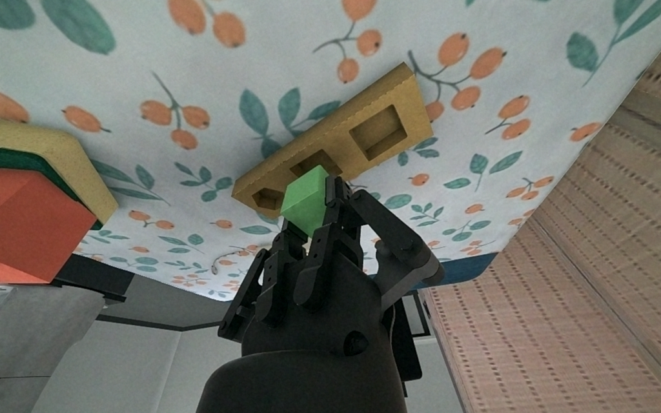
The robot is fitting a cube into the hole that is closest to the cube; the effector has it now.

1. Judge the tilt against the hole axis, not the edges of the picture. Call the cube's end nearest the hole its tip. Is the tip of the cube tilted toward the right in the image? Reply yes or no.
yes
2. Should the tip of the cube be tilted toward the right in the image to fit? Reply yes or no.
no
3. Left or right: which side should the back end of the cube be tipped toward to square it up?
Right
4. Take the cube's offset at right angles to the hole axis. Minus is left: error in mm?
-2.1 mm
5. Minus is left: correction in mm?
2.1 mm
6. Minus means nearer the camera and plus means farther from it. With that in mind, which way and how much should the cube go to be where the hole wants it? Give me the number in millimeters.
-2.4 mm
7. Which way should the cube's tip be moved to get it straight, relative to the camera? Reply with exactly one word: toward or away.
toward
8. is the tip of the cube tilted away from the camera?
yes
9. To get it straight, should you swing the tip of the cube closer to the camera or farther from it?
closer
